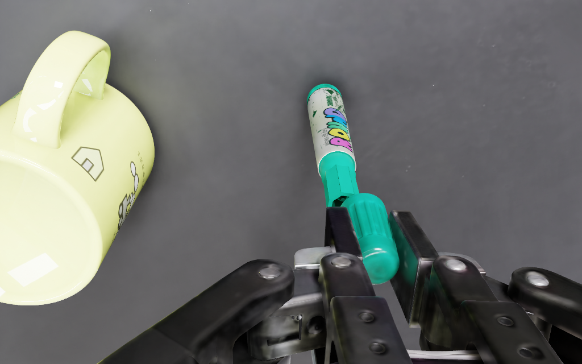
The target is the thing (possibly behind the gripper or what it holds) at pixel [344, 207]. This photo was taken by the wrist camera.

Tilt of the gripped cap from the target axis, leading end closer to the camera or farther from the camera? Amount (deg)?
3° farther

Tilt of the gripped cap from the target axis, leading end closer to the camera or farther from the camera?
Farther
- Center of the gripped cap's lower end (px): (361, 213)
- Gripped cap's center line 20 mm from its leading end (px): (369, 244)
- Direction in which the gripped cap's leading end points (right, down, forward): [0.00, -0.45, 0.89]

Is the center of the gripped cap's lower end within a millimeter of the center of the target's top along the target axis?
No
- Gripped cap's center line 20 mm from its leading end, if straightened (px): (369, 247)
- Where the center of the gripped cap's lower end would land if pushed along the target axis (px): (359, 206)
